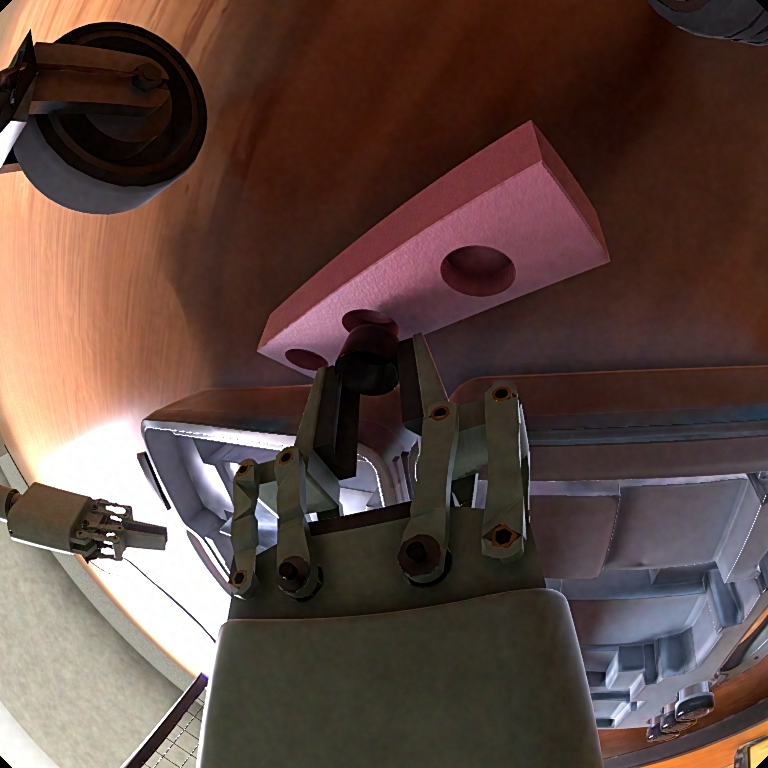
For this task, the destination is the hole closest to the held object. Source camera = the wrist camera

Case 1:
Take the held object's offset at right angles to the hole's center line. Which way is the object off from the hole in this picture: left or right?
right
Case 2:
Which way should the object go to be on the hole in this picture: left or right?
left
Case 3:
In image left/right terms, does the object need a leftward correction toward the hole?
Yes
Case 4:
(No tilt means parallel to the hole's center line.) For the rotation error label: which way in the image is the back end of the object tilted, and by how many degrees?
Left, 2°
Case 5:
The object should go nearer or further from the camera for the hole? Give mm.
Further, 4 mm.
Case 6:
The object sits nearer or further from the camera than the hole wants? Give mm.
Nearer, 4 mm.
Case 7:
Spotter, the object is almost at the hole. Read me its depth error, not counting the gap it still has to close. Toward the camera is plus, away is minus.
+4 mm
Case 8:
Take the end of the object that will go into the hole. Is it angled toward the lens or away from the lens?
Away from the lens
